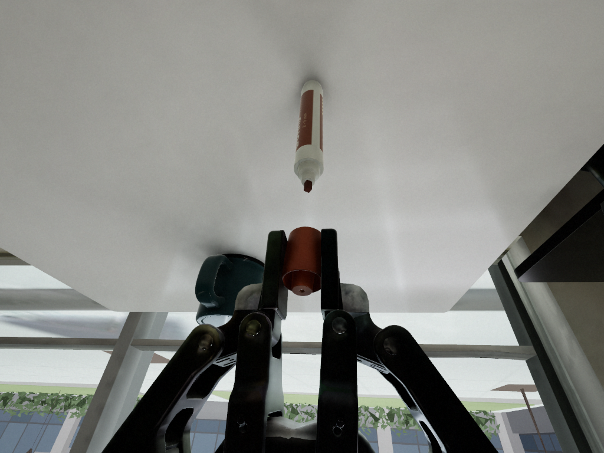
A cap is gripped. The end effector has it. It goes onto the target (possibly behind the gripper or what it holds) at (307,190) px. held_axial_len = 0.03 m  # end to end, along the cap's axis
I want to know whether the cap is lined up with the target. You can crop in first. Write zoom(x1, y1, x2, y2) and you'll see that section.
zoom(230, 180, 360, 310)
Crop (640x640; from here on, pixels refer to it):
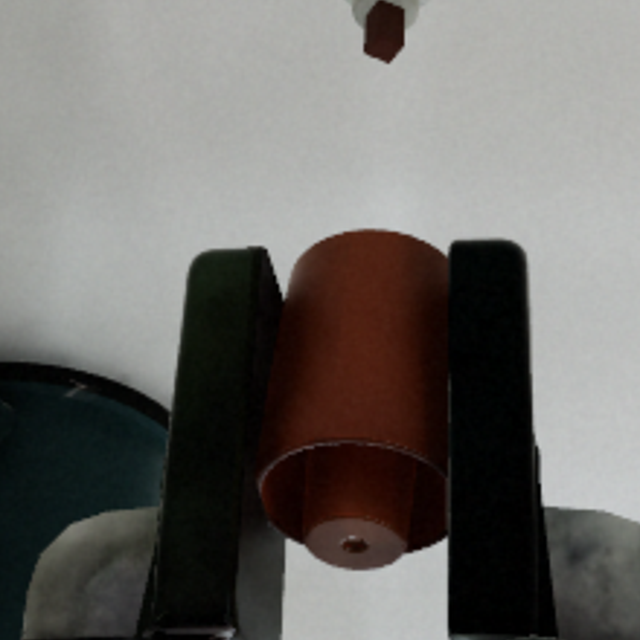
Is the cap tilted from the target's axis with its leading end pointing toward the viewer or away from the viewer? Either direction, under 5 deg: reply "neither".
away
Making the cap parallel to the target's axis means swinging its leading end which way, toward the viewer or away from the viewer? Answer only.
toward
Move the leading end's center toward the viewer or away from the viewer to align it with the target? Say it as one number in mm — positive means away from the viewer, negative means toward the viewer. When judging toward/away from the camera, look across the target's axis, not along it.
-5
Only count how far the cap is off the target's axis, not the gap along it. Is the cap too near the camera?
No
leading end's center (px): (376, 288)
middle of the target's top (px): (383, 50)
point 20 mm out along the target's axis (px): (377, 187)
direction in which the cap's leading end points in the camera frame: [0.08, -0.71, 0.70]
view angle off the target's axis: 45 deg
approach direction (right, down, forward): [0.04, -0.79, 0.61]
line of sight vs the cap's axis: 48 deg
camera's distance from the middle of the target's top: 15.5 cm
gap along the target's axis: 29 mm
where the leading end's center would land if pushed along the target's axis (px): (385, 83)
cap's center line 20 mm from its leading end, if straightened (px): (369, 462)
